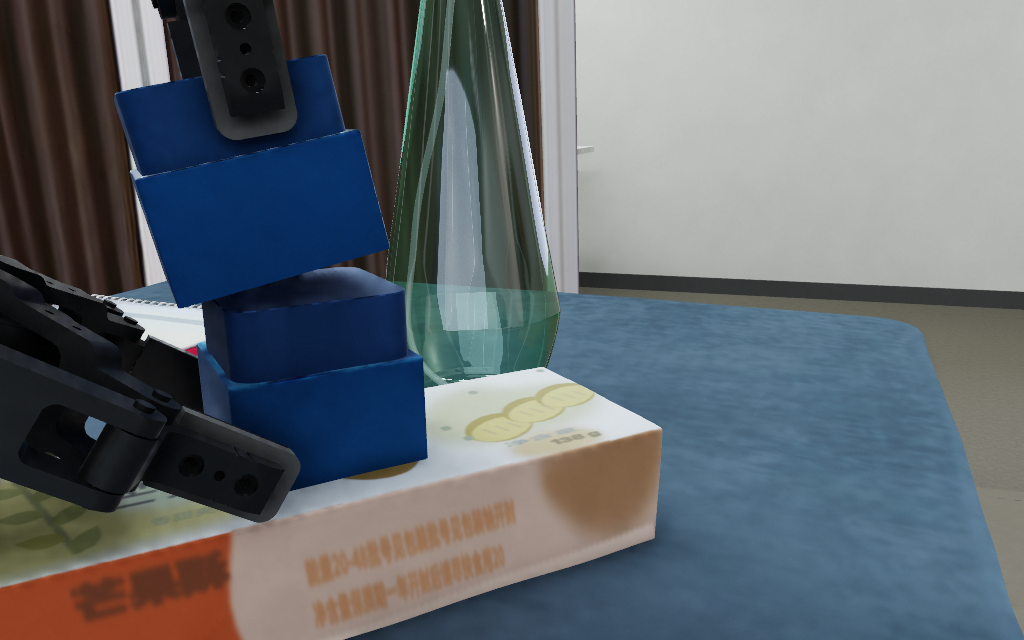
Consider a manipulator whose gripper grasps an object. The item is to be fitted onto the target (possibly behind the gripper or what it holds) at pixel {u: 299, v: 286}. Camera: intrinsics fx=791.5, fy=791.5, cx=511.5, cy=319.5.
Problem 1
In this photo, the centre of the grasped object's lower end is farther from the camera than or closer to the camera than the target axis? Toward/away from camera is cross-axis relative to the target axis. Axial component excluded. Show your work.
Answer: Lower end at [271, 262], target at [299, 286]
Gap along the axis ≈ 10.0 mm
Pushed straight on, it lands at [274, 291]
Its miss has a component of 3.6 px closer to the camera
Scale that way ≈ 0.57 px/mm
Offset = 3.6 / 0.57 = 6.3 mm
Final answer: Closer
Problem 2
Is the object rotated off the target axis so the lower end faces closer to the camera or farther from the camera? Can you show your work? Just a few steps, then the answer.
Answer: If it were straight, the object would be seen about 81° from end-on
It's seen about 80° from end-on
Its rear end leans 81 - 80 = 1° closer to the camera, so its lower end points farther from the camera
Final answer: Farther
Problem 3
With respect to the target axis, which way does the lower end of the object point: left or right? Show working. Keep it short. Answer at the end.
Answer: Lower end at [271, 262]
30 mm back along its center line: [244, 172]
If it were straight, that would be at [263, 170]
The difference has a component of 18.4 px left
At about 3.27 px/mm, that's 18.4 / 3.27 = 5.6 mm
Its rear end leans asin(5.6 / 30) = 11° that way, so its lower end points right
Final answer: Right
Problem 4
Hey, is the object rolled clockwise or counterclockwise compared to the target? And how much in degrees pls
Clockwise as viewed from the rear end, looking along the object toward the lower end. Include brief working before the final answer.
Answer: Across its lower end, its midline runs from [170, 290] to [363, 236]
Matched to the target, that would run from [171, 291] to [361, 235]
So it's rolled about 3° clockwise
Final answer: Clockwise, 3°
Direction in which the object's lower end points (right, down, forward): [0.19, 0.93, 0.31]
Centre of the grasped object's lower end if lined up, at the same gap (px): [297, 257]
